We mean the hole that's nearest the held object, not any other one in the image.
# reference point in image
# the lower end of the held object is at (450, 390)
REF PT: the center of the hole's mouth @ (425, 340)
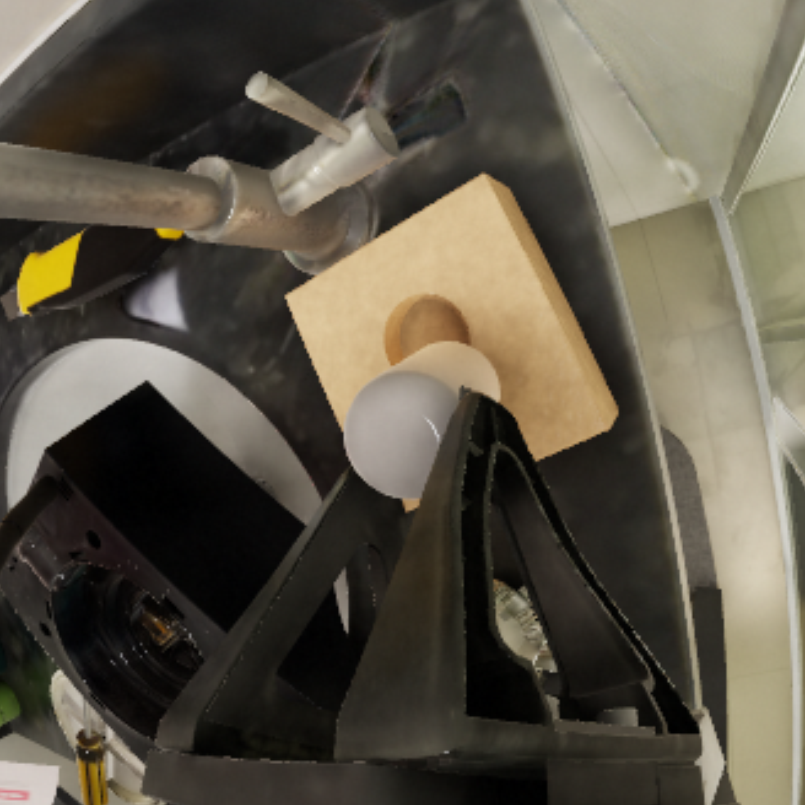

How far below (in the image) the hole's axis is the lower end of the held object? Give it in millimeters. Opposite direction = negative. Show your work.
Leading end at (450, 390), hole at (425, 340)
Gap along the axis ≈ 15.9 mm
Pushed straight in, it lands at (469, 383)
Its miss has a component of 52.1 px toward the bottom of the picture
Scale that way ≈ 3.19 px/mm
Offset = 52.1 / 3.19 = 16.3 mm
So: 16.3
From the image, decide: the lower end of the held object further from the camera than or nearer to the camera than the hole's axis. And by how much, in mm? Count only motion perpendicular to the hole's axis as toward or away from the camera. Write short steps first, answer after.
Leading end at (450, 390), hole at (425, 340)
Gap along the axis ≈ 15.9 mm
Pushed straight in, it lands at (469, 383)
Its miss has a component of 31.6 px nearer to the camera
Scale that way ≈ 2.96 px/mm
Offset = 31.6 / 2.96 = 10.7 mm
So: 10.7 mm nearer
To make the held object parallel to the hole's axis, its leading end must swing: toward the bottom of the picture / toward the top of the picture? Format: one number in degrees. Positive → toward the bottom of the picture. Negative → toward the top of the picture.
6
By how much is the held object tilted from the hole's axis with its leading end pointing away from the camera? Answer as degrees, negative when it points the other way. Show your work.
Leading end at (450, 390)
50 mm back along its center line: (404, 438)
If it were straight, that would be at (366, 420)
The difference has a component of 30.6 px nearer to the camera
At about 4.11 px/mm, that's 30.6 / 4.11 = 7.4 mm
Its back end leans asin(7.4 / 50) = 9° that way, so its leading end points further from the camera
So: 9
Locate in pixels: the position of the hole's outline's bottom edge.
(437, 386)
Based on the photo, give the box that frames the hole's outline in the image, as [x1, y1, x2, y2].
[383, 293, 470, 387]
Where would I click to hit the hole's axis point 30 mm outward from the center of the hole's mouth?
(382, 347)
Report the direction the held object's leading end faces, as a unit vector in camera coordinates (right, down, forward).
[0.26, -0.09, 0.96]
